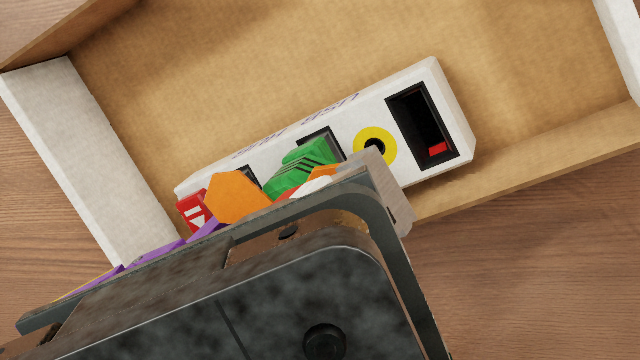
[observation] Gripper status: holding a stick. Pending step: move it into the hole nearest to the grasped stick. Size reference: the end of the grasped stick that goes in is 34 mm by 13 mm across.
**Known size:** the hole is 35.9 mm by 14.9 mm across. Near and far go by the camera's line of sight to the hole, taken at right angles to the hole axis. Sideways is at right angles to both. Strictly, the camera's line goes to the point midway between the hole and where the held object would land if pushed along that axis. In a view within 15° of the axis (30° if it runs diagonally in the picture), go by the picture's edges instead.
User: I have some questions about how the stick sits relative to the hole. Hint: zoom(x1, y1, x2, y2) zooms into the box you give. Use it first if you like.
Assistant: zoom(290, 20, 520, 250)
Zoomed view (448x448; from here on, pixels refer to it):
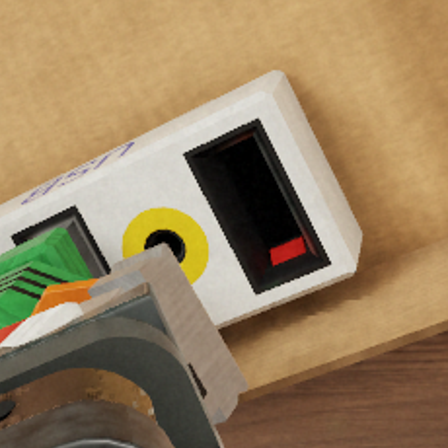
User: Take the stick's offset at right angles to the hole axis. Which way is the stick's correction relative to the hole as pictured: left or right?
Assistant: Right
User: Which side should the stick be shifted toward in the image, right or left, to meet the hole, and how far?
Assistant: Right, 3.7 mm
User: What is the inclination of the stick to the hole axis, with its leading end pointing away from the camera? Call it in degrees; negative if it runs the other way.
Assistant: -11
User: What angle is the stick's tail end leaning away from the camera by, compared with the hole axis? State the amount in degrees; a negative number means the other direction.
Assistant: +11
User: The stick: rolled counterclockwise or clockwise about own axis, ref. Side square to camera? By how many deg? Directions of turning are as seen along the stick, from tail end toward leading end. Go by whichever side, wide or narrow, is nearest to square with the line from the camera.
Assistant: clockwise, 25°
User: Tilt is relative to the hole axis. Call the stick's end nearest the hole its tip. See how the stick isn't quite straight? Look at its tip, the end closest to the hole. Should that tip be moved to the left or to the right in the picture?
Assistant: Left
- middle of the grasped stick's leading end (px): (185, 320)
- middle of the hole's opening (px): (257, 209)
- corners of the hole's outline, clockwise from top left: (192, 157), (255, 127), (322, 261), (259, 286)
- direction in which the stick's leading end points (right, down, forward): [0.47, -0.46, 0.75]
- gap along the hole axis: 78.5 mm
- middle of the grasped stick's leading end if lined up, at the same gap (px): (202, 329)
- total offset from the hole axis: 3.7 mm
